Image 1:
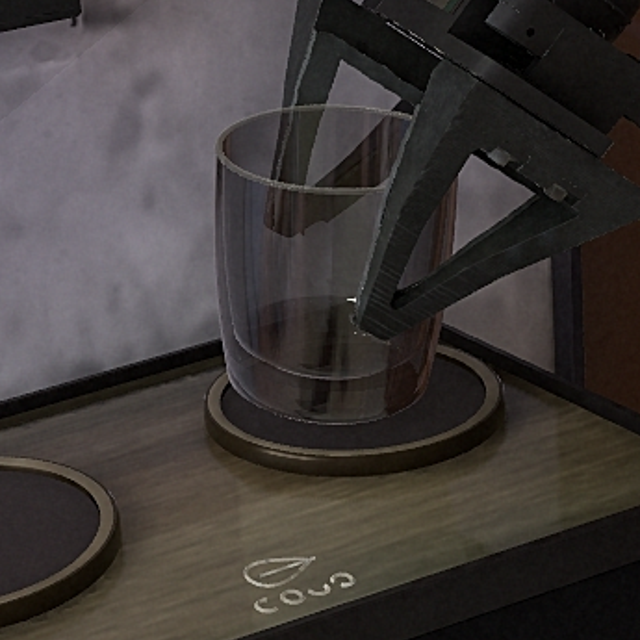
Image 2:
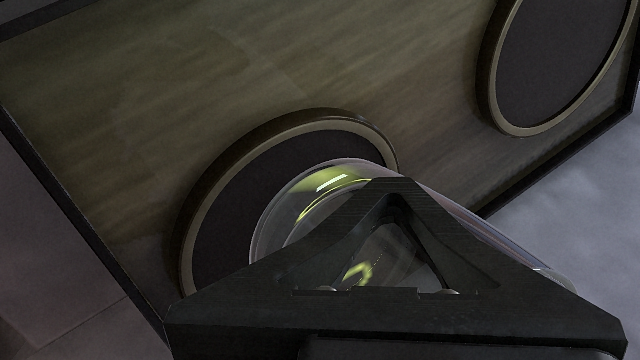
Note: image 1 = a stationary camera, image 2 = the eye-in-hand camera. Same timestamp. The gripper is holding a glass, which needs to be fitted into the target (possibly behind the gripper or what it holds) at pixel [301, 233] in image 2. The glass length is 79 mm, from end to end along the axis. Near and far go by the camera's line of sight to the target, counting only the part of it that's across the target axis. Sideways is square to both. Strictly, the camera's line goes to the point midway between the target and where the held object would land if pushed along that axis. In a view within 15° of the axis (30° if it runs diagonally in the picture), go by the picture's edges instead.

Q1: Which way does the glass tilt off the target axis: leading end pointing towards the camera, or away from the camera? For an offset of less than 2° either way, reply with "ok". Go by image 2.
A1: away
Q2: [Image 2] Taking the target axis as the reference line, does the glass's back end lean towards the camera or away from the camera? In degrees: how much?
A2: towards, 8°
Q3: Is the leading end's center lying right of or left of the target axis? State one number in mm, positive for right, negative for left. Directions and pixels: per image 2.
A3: 6.4
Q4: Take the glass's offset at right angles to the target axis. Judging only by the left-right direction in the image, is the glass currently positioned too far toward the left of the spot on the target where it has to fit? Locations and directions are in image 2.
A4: No
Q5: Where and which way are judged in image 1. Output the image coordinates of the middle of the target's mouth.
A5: (349, 390)
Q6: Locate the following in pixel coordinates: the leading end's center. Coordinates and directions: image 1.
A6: (326, 376)
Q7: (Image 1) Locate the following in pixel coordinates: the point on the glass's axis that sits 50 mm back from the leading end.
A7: (331, 232)
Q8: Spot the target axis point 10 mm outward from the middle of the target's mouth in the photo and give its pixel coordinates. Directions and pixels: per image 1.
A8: (347, 361)
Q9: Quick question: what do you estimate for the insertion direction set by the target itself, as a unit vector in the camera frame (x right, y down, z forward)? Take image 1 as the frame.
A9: [0.14, 0.95, 0.29]
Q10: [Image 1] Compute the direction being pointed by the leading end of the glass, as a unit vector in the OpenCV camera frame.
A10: [0.06, 0.91, 0.40]
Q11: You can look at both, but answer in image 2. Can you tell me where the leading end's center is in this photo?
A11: (328, 236)
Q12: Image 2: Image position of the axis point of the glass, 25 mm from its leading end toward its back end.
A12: (366, 273)
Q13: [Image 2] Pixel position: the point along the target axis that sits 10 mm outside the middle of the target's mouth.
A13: (316, 250)
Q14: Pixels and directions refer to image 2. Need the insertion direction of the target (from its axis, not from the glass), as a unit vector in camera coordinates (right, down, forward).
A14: [-0.55, -0.50, 0.67]
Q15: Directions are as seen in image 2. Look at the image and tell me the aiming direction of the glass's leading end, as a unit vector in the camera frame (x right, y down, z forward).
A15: [-0.48, -0.42, 0.77]
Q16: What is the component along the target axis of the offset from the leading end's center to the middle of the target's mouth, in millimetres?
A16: 6.3 mm
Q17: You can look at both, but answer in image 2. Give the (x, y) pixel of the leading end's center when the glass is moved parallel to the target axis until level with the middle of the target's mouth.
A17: (318, 226)
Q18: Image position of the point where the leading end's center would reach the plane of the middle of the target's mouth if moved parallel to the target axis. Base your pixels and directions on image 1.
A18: (327, 394)
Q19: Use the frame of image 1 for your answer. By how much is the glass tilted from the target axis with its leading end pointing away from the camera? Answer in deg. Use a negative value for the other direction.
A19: 6
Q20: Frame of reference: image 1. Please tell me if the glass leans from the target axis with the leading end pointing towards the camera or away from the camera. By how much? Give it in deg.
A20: away, 6°
